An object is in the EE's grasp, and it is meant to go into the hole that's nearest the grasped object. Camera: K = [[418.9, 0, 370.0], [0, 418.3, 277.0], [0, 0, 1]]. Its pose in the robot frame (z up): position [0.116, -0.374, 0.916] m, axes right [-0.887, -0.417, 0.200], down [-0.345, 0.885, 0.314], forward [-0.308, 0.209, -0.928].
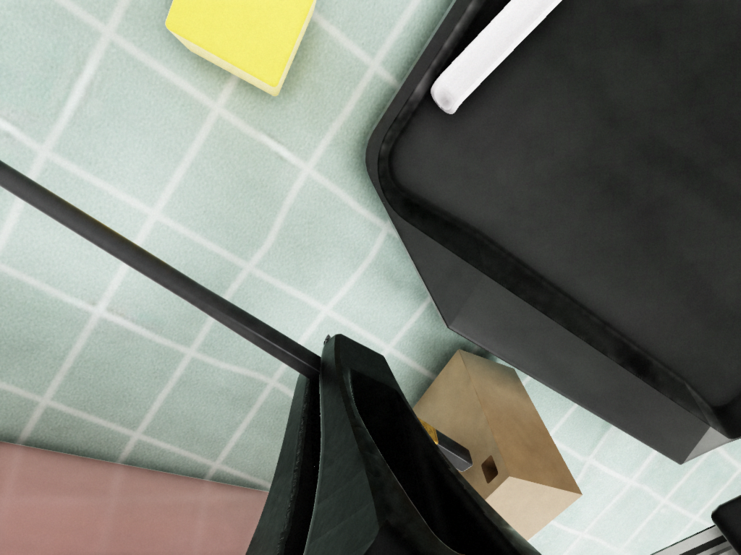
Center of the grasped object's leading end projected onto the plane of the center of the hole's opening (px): (488, 467)
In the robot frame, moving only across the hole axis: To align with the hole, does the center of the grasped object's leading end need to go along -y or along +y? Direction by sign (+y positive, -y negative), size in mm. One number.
0
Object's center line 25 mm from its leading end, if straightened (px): (404, 445)
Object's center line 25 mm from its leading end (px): (416, 430)
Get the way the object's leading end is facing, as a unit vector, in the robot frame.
[-0.96, 0.27, -0.01]
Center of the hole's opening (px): (489, 469)
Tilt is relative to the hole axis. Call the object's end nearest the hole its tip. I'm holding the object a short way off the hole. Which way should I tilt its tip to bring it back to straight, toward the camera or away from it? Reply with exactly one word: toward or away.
toward
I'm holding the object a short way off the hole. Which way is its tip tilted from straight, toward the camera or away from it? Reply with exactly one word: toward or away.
away
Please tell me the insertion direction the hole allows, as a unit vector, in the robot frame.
[-1.00, 0.00, 0.00]
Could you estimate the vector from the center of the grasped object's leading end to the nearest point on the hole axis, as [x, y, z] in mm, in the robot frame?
[0.0, 0.2, 0.7]
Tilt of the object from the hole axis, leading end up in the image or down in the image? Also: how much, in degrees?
12° down
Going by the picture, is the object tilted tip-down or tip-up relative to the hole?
tip-down
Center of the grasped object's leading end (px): (466, 461)
